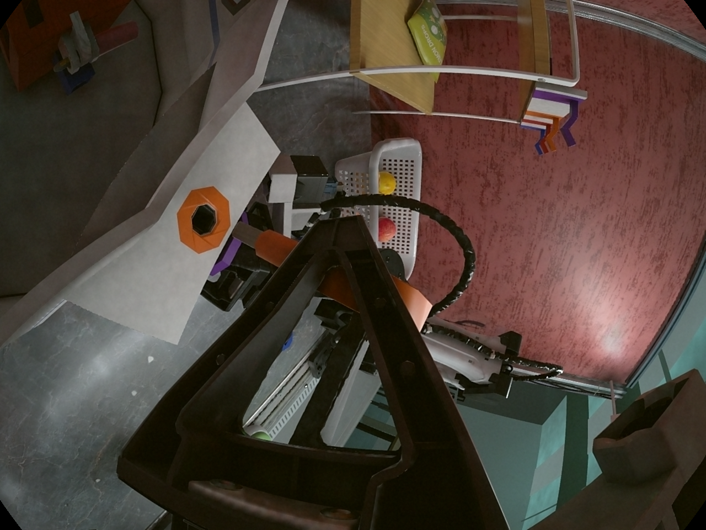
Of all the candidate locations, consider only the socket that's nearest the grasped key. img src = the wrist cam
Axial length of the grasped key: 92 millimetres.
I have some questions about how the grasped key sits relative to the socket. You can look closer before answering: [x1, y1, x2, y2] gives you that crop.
[170, 150, 310, 290]
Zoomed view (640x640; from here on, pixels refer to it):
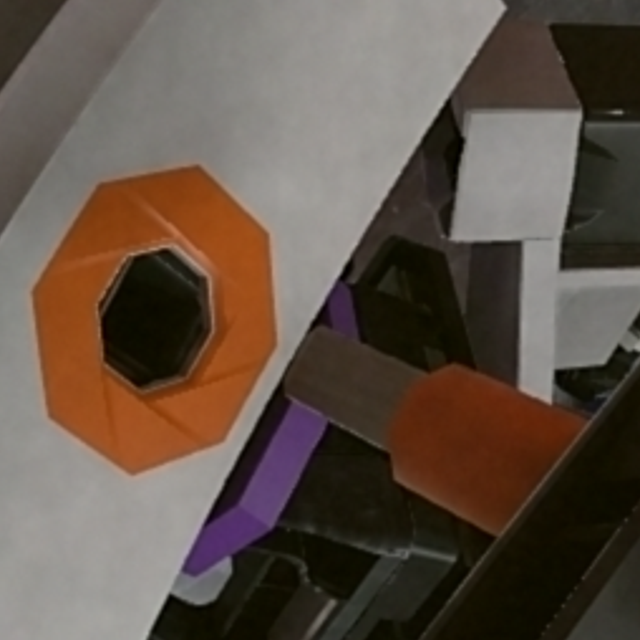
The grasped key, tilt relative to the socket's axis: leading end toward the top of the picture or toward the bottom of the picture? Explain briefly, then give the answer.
Leading end at [312, 366]
30 mm back along its center line: [495, 456]
If it were straight, that would be at [526, 412]
The difference has a component of 49.1 px toward the bottom of the picture
At about 11.29 px/mm, that's 49.1 / 11.29 = 4.3 mm
Its back end leans asin(4.3 / 30) = 8° that way, so its leading end points toward the top of the picture
Final answer: Up
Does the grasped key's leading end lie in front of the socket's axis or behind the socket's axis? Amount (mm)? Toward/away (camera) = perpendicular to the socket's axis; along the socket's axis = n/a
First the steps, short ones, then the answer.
Leading end at [312, 366], socket at [162, 319]
Gap along the axis ≈ 18.2 mm
Pushed straight in, it lands at [212, 345]
Its miss has a component of 54.9 px away from the viewer
Scale that way ≈ 7.08 px/mm
Offset = 54.9 / 7.08 = 7.8 mm
Final answer: 7.8 mm behind
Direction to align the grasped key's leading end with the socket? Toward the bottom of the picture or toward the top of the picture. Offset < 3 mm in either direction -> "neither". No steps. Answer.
neither
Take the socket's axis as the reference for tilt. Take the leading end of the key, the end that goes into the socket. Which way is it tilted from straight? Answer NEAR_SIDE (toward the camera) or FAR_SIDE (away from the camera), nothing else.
FAR_SIDE
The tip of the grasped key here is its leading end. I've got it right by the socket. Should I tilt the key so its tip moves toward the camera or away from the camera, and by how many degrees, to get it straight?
Tip toward the camera, 5°
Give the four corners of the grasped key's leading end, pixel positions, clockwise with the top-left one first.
[305, 324], [349, 350], [320, 407], [274, 383]
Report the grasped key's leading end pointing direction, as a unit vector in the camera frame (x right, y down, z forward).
[-0.80, -0.34, 0.50]
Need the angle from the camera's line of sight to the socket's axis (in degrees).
34
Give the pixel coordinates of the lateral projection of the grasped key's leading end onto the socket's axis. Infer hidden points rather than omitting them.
[260, 338]
